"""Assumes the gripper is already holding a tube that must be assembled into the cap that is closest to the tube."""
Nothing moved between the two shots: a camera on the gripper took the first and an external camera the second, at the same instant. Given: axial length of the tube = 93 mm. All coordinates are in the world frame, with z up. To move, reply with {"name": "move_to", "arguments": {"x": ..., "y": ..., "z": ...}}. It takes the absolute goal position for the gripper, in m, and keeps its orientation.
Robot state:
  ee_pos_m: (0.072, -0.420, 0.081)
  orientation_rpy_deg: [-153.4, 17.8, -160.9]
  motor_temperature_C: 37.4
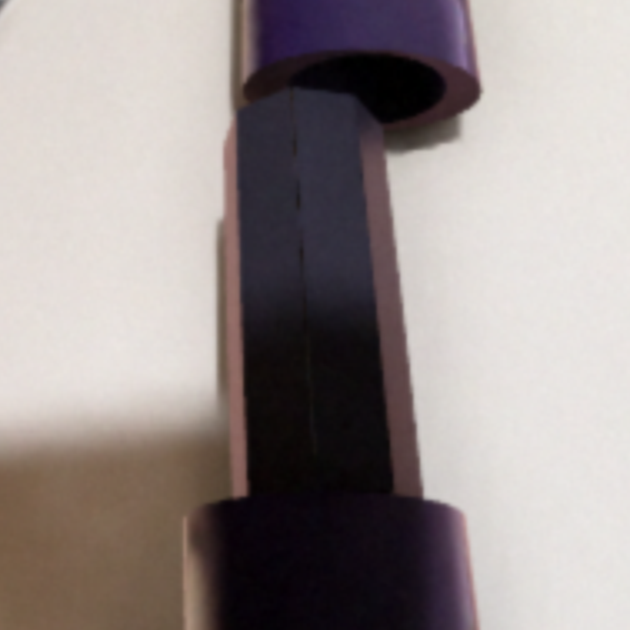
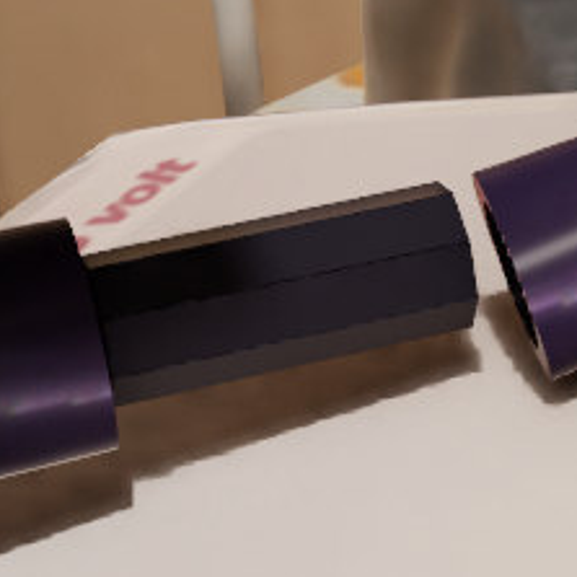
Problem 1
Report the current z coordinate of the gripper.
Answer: 0.081
